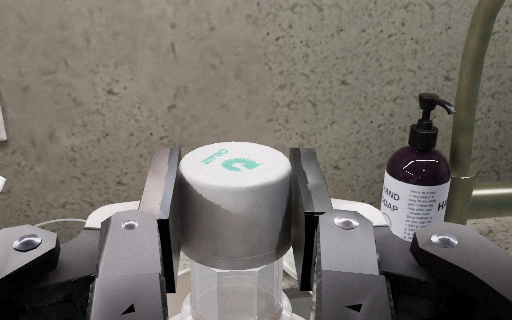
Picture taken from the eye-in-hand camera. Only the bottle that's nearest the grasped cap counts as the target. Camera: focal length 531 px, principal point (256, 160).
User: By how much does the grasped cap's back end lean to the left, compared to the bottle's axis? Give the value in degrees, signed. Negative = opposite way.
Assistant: 0
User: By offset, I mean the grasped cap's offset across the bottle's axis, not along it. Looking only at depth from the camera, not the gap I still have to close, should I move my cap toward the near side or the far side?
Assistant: Toward the near side.
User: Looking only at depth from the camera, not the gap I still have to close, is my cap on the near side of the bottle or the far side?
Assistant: It's on the far side.
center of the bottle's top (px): (236, 244)
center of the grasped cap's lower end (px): (235, 236)
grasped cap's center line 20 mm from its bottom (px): (235, 172)
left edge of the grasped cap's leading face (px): (177, 236)
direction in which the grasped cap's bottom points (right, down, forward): [-0.01, 0.91, 0.42]
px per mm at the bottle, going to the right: 3.6
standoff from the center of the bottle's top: 1.1 mm
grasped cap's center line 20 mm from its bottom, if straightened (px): (235, 172)
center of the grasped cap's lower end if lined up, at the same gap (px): (236, 241)
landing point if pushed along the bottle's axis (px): (235, 239)
